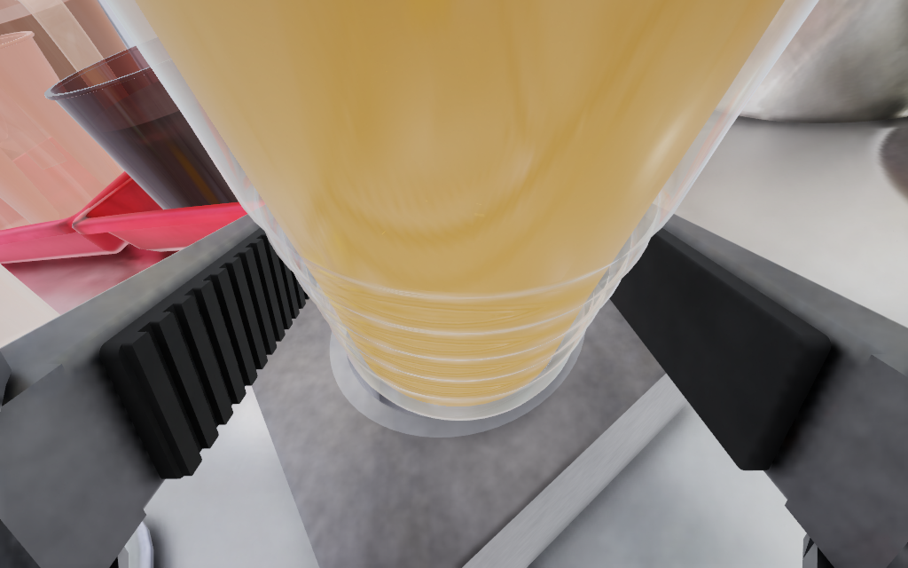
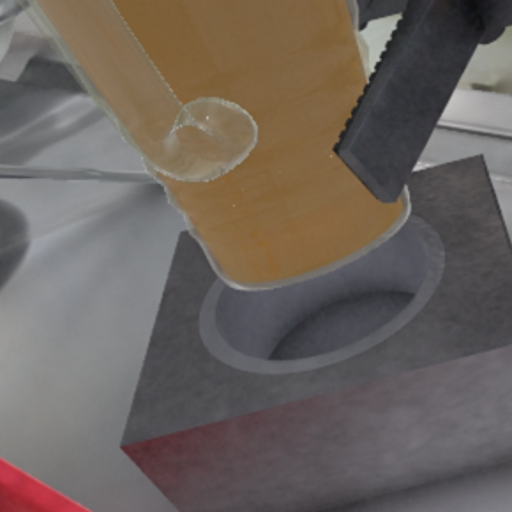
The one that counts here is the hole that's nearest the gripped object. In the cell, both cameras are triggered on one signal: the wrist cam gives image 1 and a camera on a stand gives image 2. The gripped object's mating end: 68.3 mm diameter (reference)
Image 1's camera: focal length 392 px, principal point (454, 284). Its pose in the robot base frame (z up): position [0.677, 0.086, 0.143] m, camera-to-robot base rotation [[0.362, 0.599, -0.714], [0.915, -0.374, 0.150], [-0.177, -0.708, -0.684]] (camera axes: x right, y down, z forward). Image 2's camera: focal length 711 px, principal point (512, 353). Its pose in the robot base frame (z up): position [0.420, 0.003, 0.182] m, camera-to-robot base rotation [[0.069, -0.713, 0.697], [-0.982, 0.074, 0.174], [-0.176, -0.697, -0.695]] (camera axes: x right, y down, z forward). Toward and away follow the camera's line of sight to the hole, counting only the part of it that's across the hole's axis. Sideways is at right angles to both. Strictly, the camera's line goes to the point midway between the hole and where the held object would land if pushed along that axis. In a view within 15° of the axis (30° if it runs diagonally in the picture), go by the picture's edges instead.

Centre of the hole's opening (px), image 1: (452, 313)
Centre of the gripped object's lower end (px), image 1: (458, 313)
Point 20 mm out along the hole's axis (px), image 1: (439, 267)
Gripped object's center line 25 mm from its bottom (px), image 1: (458, 254)
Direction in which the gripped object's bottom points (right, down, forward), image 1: [0.00, 0.62, 0.78]
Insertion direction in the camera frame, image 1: [0.18, 0.71, 0.68]
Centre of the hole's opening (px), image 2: (322, 280)
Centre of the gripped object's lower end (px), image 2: (319, 242)
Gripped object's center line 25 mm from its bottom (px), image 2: (285, 169)
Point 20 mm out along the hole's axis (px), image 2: (298, 230)
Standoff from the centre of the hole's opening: 9 mm
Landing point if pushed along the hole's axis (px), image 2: (328, 263)
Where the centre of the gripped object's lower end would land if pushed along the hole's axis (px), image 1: (463, 332)
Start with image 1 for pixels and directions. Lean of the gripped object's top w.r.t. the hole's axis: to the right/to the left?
Right
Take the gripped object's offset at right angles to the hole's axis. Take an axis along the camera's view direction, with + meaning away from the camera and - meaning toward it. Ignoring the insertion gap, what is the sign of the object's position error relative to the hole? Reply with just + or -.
-
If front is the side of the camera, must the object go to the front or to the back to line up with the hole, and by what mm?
To the back, 9 mm.
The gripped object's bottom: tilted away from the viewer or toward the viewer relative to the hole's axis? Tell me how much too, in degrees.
9° away
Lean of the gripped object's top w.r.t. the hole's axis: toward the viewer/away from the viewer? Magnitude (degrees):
9° toward
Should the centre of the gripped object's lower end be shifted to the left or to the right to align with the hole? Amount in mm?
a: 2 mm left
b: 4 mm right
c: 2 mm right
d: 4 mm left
a
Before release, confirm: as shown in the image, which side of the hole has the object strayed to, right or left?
Right
